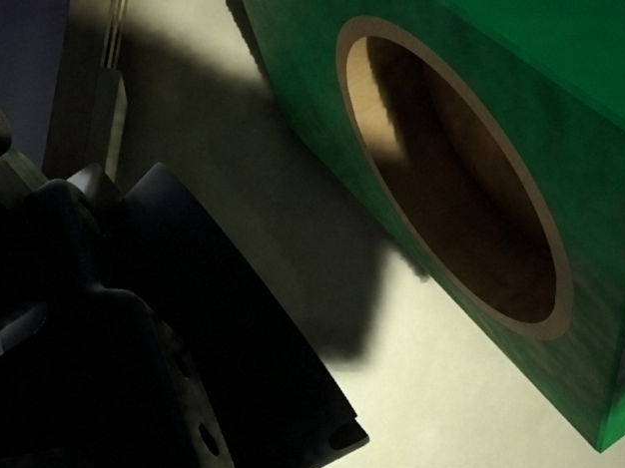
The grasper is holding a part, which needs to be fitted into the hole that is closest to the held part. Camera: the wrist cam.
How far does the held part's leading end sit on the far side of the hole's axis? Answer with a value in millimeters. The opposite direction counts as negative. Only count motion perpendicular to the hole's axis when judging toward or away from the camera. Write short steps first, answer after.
Leading end at (261, 302), hole at (440, 185)
Gap along the axis ≈ 41.1 mm
Pushed straight in, it lands at (441, 184)
Its miss has a component of 1.3 px toward the camera
Scale that way ≈ 1.77 px/mm
Offset = 1.3 / 1.77 = 0.7 mm
Final answer: -0.7

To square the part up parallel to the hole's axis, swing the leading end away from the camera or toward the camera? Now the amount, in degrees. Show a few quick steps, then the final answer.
If it were straight, the part would be seen about 87° from end-on
It's seen about 86° from end-on
Its tail end leans 87 - 86 = 1° toward the camera, so its leading end points away from the camera
Final answer: Toward, 1°

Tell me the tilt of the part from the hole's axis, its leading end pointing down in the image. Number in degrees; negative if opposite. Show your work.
Leading end at (261, 302)
10 mm back along its center line: (216, 336)
If it were straight, that would be at (214, 333)
The difference has a component of 3.8 px down in the image
At about 5.55 px/mm, that's 3.8 / 5.55 = 0.7 mm
Its tail end leans asin(0.7 / 10) = 4° that way, so its leading end points up in the image
Final answer: -4

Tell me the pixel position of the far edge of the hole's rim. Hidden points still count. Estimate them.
(402, 210)

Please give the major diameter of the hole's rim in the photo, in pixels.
335 px

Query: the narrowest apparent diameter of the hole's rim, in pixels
116 px

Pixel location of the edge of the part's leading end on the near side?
(273, 294)

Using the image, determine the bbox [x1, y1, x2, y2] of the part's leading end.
[158, 162, 369, 441]

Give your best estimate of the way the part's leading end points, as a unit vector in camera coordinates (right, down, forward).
[0.79, -0.59, 0.17]

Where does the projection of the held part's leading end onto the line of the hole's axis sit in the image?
(261, 303)

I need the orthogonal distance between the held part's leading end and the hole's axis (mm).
0.8 mm
